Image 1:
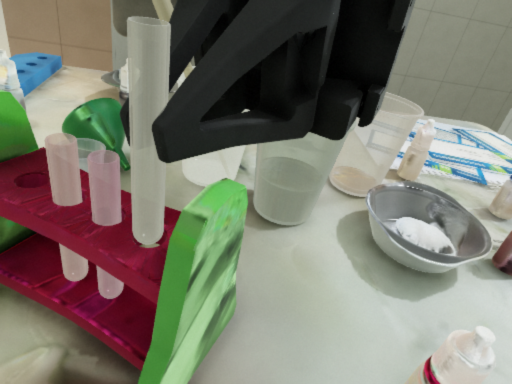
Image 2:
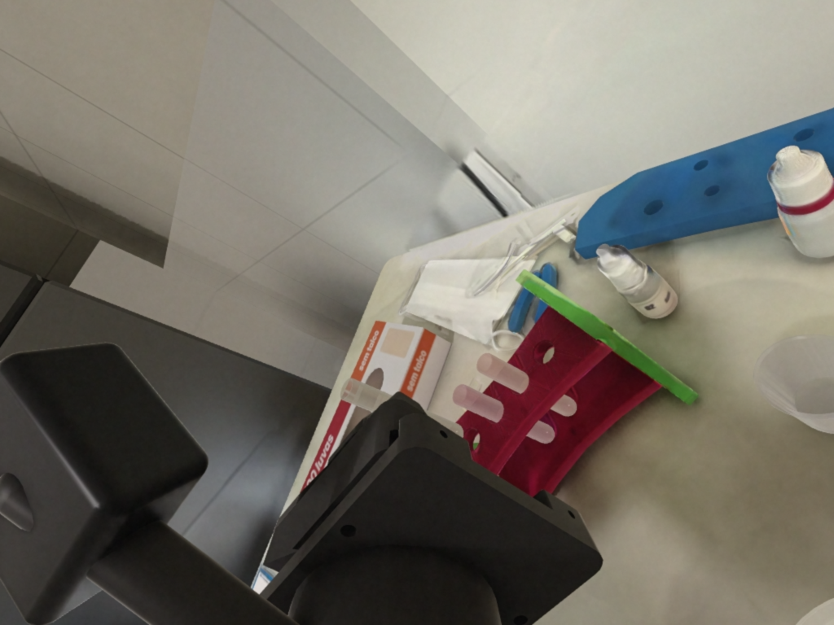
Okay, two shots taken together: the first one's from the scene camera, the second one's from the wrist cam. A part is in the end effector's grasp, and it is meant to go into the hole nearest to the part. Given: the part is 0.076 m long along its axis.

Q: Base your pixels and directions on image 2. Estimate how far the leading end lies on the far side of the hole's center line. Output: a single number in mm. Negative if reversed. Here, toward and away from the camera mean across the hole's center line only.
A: 5.7
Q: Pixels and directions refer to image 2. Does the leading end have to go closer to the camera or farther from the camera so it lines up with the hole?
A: Closer
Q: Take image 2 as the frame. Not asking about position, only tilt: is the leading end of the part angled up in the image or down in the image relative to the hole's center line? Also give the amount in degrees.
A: 1° down
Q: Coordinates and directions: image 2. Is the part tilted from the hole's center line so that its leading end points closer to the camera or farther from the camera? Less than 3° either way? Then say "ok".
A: ok
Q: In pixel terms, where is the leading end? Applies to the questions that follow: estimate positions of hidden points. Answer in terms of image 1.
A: [148, 240]
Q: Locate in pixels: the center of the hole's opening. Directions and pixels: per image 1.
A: [150, 235]
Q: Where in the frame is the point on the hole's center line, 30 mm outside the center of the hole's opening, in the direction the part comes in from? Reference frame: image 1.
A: [151, 169]
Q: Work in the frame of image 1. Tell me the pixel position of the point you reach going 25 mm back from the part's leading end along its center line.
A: [148, 184]
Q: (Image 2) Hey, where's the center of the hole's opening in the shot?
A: [470, 439]
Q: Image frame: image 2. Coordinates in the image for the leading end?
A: [460, 436]
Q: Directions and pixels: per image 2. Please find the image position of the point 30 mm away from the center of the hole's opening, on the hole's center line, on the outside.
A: [430, 423]
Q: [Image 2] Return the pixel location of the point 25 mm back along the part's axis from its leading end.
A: [427, 422]
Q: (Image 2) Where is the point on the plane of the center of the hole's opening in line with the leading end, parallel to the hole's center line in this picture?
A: [463, 437]
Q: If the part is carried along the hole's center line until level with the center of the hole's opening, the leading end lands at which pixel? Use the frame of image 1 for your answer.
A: [148, 245]
